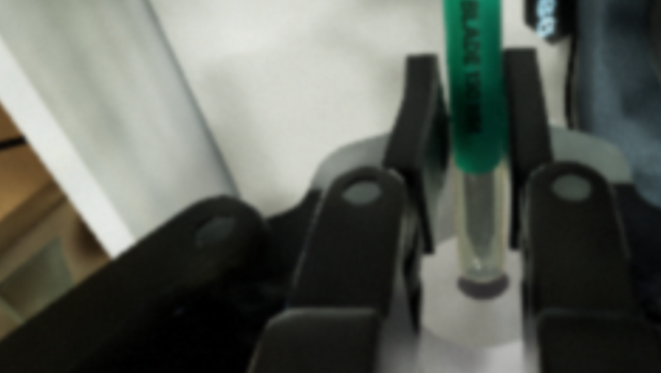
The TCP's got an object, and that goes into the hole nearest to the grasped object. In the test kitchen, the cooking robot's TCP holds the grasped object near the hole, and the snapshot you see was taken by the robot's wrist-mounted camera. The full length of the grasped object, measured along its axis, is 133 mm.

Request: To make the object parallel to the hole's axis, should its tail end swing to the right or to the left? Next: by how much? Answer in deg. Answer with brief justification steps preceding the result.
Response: Leading end at [482, 276]
50 mm back along its center line: [477, 140]
If it were straight, that would be at [470, 130]
The difference has a component of 5.9 px to the right
At about 4.22 px/mm, that's 5.9 / 4.22 = 1.4 mm
Its tail end leans asin(1.4 / 50) = 2° that way, so its leading end points to the left
So: left, 2°

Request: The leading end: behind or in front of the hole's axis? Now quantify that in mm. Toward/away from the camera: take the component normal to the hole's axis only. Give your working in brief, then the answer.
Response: Leading end at [482, 276], hole at [483, 282]
Gap along the axis ≈ 4.6 mm
Pushed straight in, it lands at [483, 287]
Its miss has a component of 5.0 px toward the viewer
Scale that way ≈ 2.52 px/mm
Offset = 5.0 / 2.52 = 2.0 mm
So: in front, 2.0 mm

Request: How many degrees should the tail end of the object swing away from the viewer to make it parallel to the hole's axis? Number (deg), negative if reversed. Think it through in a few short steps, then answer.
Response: If it were straight, the object would be seen about 43° from end-on
It's seen about 38° from end-on
Its tail end leans 43 - 38 = 5° toward the viewer, so its leading end points away from the viewer
So: +5
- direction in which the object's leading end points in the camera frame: [0.06, 0.79, 0.62]
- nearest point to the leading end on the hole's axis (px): [482, 271]
